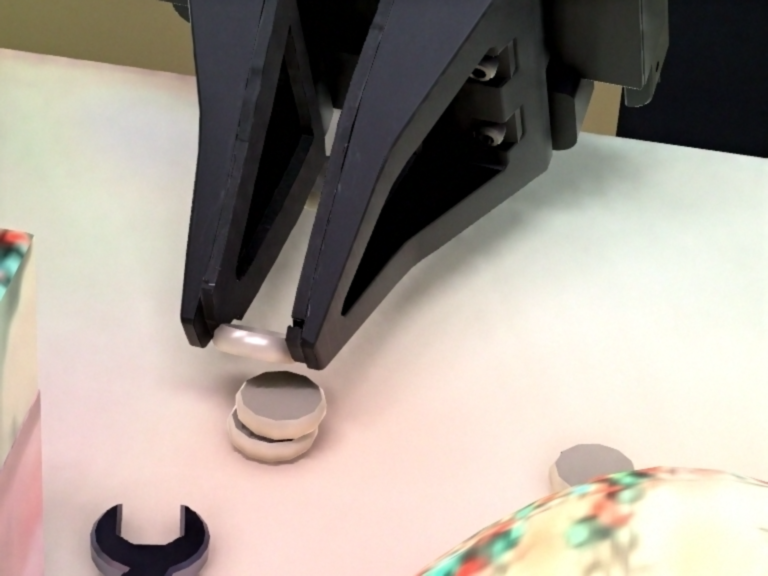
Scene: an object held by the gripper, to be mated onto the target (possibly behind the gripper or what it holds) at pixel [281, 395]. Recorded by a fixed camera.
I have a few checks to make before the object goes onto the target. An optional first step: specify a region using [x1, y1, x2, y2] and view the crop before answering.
[140, 240, 370, 470]
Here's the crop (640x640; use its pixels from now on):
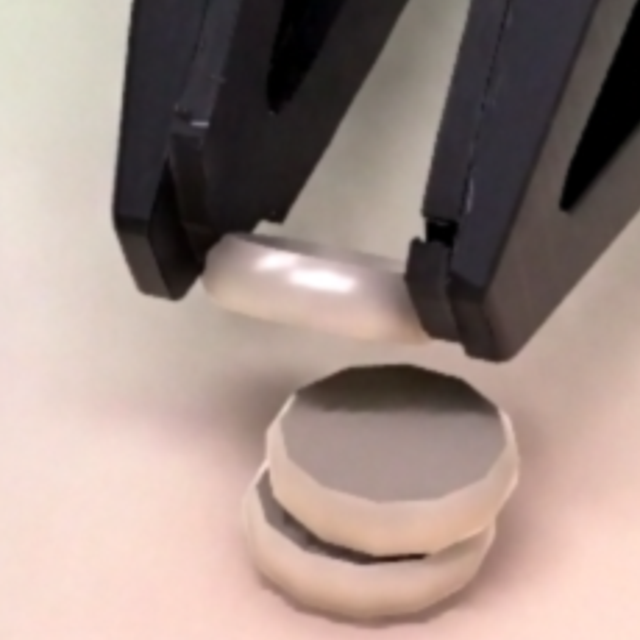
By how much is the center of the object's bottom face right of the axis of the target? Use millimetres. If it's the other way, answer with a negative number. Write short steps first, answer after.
Leading end at [323, 322], target at [393, 432]
Gap along the axis ≈ 5.4 mm
Pushed straight on, it lands at [321, 388]
Its miss has a component of 74.2 px left
Scale that way ≈ 15.48 px/mm
Offset = 74.2 / 15.48 = 4.8 mm
Answer: -4.8
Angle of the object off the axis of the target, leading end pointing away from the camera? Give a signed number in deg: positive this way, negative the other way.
-33
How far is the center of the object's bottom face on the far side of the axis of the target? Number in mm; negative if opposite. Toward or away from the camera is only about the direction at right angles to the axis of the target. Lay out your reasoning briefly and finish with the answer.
Leading end at [323, 322], target at [393, 432]
Gap along the axis ≈ 5.4 mm
Pushed straight on, it lands at [321, 388]
Its miss has a component of 40.5 px away from the camera
Scale that way ≈ 9.47 px/mm
Offset = 40.5 / 9.47 = 4.3 mm
Answer: 4.3
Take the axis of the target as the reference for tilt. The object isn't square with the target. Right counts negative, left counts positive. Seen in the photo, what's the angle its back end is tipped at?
-9°
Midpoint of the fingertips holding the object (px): [314, 276]
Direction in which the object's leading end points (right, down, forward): [-0.19, 0.98, 0.04]
